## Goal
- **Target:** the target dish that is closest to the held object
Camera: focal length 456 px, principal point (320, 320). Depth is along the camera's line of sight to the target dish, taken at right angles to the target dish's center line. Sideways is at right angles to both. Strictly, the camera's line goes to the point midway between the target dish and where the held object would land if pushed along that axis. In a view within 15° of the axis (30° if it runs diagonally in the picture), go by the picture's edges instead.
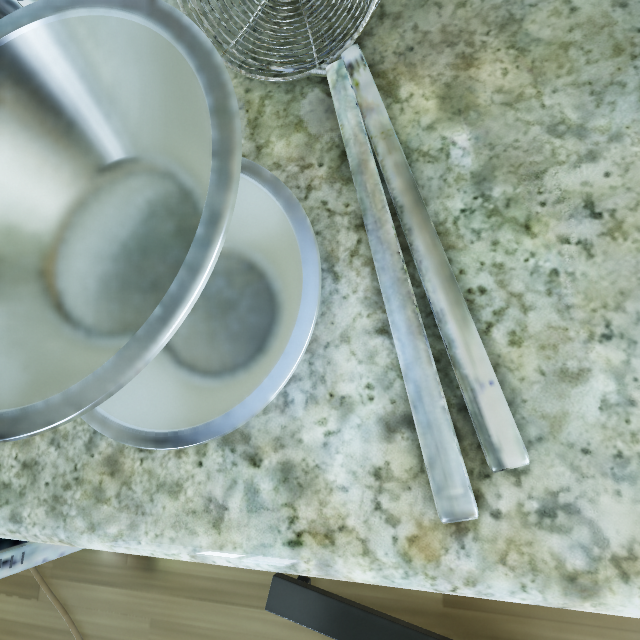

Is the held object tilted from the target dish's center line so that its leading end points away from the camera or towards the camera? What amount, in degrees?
Towards, 1.5°
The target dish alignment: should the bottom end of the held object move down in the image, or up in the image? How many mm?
Down, 6.4 mm
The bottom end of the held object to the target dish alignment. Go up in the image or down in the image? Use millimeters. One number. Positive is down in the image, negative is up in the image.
6.4
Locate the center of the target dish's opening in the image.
(170, 289)
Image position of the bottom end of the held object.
(129, 251)
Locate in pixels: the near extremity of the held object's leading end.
(201, 287)
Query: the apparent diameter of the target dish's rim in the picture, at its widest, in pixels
279 px
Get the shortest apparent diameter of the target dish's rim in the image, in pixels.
234 px
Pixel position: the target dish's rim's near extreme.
(285, 349)
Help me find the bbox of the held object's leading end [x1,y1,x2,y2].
[51, 164, 214, 345]
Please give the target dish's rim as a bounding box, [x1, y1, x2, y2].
[55, 162, 303, 431]
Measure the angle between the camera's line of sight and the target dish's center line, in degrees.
36.6°
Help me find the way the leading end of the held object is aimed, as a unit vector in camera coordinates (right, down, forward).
[0.28, 0.21, 0.94]
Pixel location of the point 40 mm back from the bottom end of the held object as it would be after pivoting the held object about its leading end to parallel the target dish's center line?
(44, 205)
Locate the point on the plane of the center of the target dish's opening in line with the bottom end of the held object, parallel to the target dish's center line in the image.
(174, 276)
